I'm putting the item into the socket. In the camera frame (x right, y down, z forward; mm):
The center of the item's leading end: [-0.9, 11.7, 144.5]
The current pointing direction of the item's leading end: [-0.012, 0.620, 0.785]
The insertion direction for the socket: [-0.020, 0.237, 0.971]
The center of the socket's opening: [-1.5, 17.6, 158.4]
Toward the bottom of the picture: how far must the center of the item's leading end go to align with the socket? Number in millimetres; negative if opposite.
2
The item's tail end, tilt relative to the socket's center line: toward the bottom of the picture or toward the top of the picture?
up
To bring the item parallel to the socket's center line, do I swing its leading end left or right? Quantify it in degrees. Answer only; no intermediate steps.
0°
